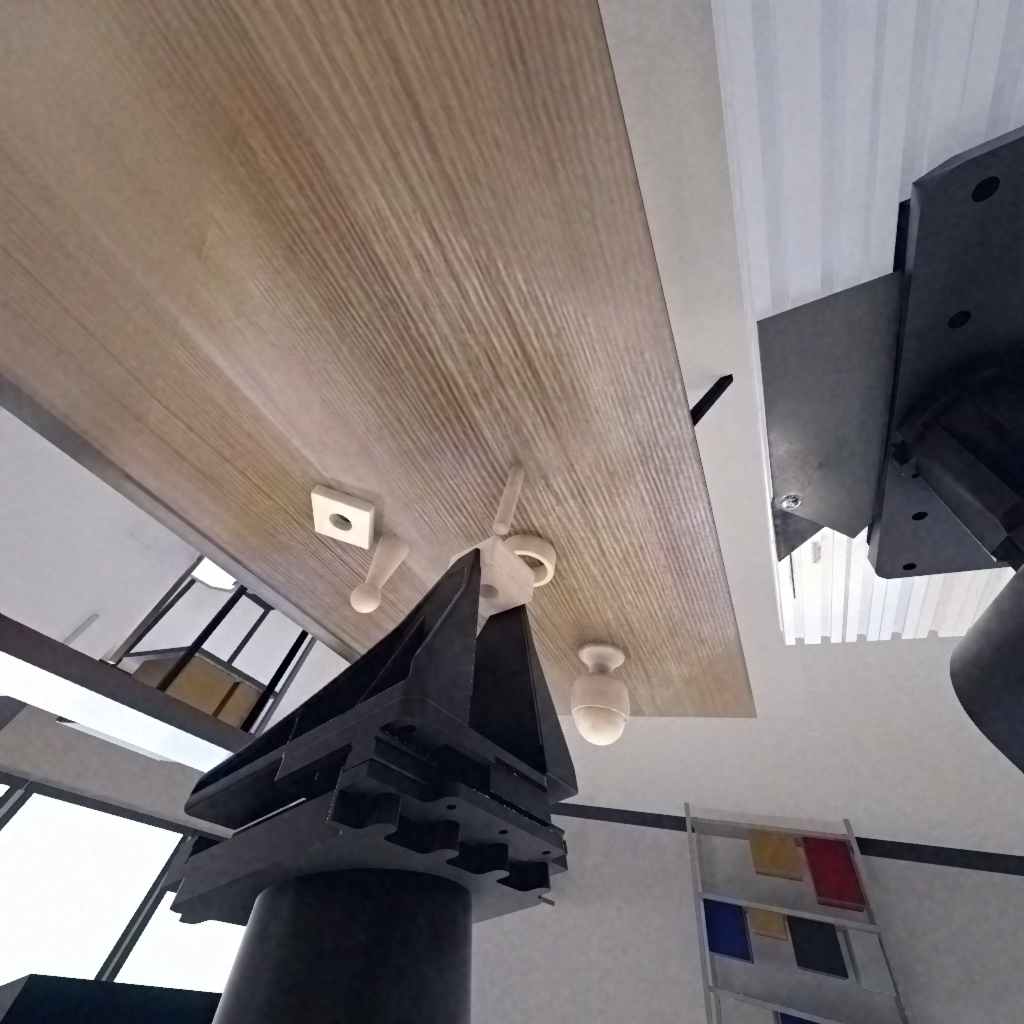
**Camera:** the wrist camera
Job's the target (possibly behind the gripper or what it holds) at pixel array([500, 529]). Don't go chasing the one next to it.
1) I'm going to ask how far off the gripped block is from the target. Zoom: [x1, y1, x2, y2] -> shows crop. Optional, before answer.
[440, 500, 560, 620]
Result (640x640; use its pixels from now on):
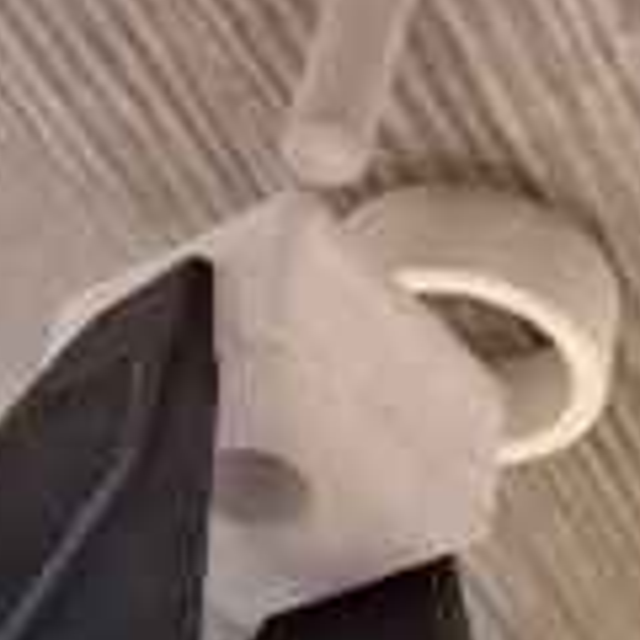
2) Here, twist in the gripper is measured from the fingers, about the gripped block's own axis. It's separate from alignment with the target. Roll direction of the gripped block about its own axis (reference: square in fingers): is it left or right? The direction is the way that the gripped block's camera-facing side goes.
Left
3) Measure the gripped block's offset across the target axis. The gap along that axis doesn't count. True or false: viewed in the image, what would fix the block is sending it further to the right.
False
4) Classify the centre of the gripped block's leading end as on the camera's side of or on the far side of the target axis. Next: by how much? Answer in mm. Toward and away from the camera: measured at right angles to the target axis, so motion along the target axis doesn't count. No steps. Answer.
Camera's side, 2.3 mm
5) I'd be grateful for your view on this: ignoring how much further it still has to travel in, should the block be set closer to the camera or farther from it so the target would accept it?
farther
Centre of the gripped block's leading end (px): x=286, y=349
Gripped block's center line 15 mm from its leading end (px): x=256, y=485
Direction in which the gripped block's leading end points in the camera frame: [0.13, -0.65, 0.75]
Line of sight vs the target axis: 48 degrees
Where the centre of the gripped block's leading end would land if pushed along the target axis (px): x=344, y=146
